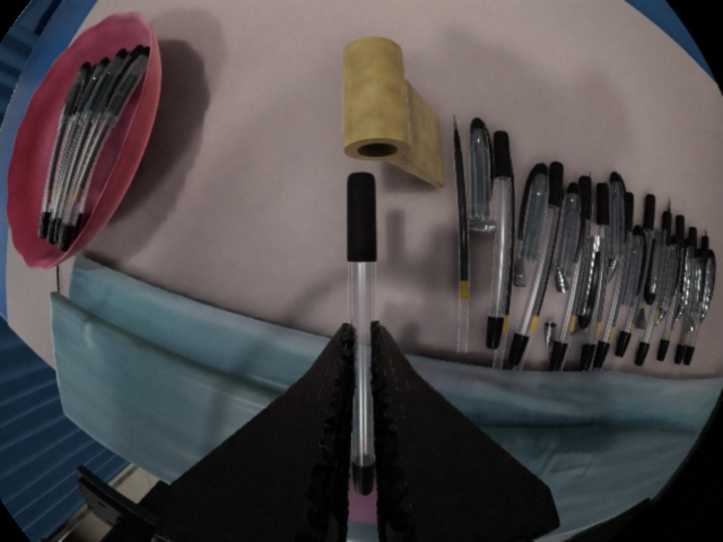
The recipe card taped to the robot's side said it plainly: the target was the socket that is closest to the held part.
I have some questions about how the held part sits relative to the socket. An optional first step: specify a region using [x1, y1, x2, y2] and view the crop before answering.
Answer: [300, 90, 490, 280]
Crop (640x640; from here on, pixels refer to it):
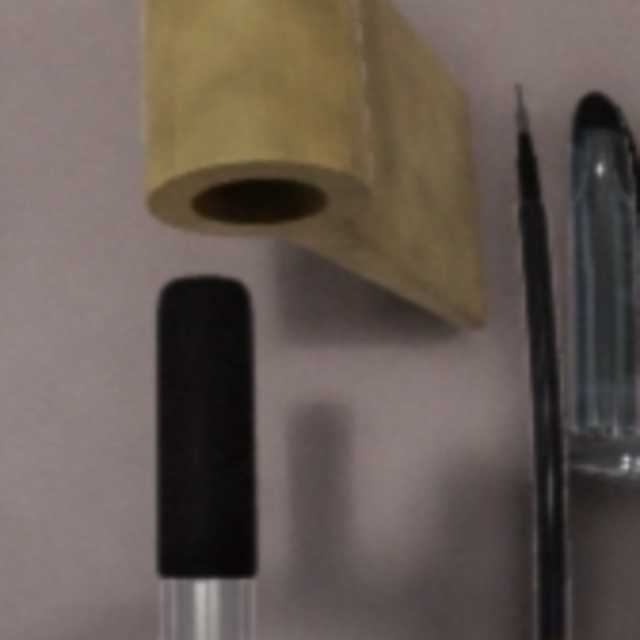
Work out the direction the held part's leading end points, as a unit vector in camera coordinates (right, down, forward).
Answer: [-0.01, -1.00, -0.06]
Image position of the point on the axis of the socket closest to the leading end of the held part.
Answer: (263, 291)
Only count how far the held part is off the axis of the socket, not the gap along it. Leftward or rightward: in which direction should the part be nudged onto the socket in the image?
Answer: Rightward
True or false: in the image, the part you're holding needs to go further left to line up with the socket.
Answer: False
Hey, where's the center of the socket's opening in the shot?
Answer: (259, 203)
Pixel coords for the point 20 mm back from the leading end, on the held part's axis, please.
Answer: (206, 488)
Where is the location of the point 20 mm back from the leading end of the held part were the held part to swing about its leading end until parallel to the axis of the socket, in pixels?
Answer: (210, 488)
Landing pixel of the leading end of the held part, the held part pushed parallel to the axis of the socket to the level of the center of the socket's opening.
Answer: (201, 195)
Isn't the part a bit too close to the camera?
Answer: Yes
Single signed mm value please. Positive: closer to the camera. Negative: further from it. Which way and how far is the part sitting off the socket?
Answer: 2.8
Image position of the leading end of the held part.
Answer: (204, 285)
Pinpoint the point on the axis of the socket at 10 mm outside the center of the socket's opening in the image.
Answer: (263, 295)
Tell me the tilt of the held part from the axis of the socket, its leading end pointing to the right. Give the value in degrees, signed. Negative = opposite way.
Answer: 1
